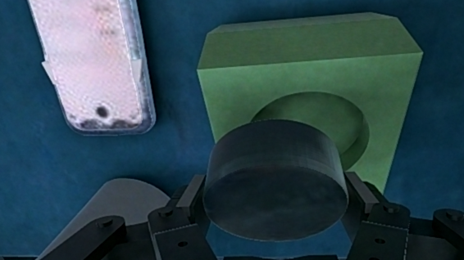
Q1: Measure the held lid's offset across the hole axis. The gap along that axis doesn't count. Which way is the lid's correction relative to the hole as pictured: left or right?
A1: Right
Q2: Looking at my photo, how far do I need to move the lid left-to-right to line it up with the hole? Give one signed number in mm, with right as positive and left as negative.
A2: +17.1 mm
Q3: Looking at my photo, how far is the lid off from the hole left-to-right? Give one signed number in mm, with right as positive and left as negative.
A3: -17.1 mm
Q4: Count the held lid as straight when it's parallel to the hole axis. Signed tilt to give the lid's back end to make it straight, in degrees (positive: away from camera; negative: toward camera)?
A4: -4°
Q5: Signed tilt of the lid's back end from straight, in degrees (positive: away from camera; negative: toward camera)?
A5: +4°
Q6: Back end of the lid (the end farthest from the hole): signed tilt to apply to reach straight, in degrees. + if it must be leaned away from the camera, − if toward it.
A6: -4°
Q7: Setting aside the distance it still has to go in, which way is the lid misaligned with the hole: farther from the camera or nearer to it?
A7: Nearer
